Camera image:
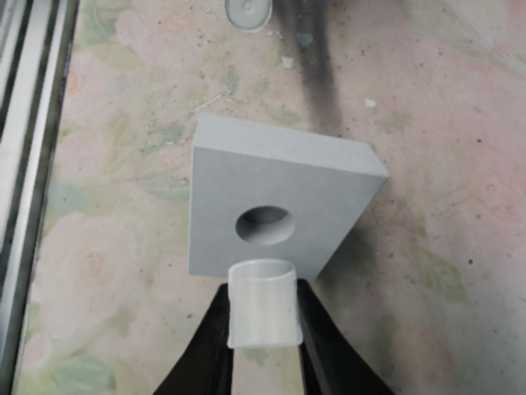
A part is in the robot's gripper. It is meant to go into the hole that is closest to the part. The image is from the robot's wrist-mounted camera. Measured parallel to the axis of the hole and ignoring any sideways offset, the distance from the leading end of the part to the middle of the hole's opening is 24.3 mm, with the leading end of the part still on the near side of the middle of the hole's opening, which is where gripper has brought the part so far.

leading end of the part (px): [261, 269]
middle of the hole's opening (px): [265, 227]
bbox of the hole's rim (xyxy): [235, 205, 295, 245]
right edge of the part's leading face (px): [294, 268]
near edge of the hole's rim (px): [264, 205]
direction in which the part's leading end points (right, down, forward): [-0.05, -0.84, 0.55]
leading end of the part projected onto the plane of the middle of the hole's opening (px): [259, 222]
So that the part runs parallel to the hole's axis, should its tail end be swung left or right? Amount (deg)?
0.7° right
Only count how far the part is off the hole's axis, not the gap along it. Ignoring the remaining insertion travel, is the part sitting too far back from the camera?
No.
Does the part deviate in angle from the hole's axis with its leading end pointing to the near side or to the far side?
near side
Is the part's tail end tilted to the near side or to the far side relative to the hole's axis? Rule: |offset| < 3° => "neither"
far side
